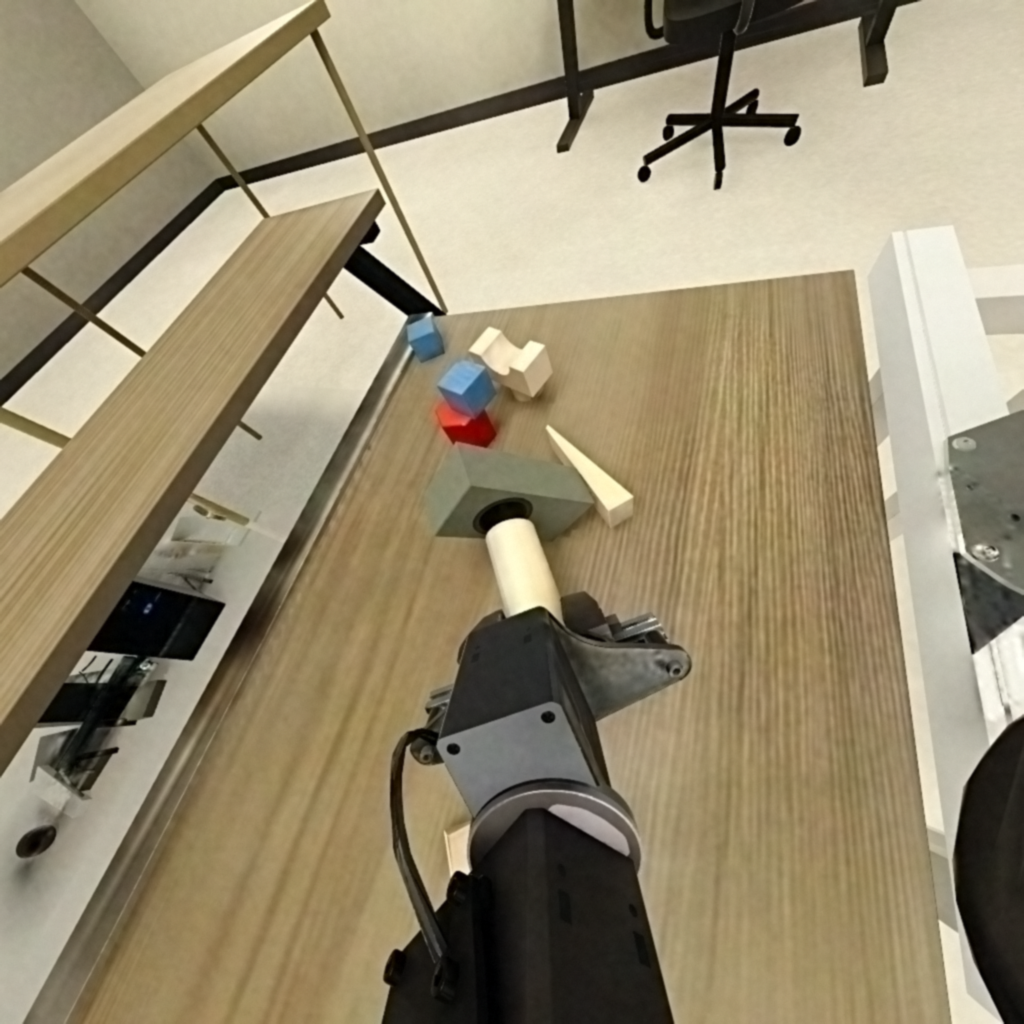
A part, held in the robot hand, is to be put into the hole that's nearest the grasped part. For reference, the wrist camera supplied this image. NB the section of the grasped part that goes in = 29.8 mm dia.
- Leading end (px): (509, 532)
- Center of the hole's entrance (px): (503, 517)
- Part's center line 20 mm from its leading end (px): (519, 562)
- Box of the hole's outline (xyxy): [478, 501, 527, 531]
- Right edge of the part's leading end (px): (533, 524)
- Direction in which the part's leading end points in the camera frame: [-0.26, -0.80, 0.54]
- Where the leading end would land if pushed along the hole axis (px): (504, 516)
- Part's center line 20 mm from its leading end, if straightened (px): (520, 562)
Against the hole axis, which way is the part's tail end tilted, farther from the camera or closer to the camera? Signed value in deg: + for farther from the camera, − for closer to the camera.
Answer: -2
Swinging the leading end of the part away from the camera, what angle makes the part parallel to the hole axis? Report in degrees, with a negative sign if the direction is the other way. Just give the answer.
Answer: -2
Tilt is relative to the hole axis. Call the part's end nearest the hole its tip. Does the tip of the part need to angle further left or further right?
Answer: Further left
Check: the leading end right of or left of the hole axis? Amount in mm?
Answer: 0.4 mm right
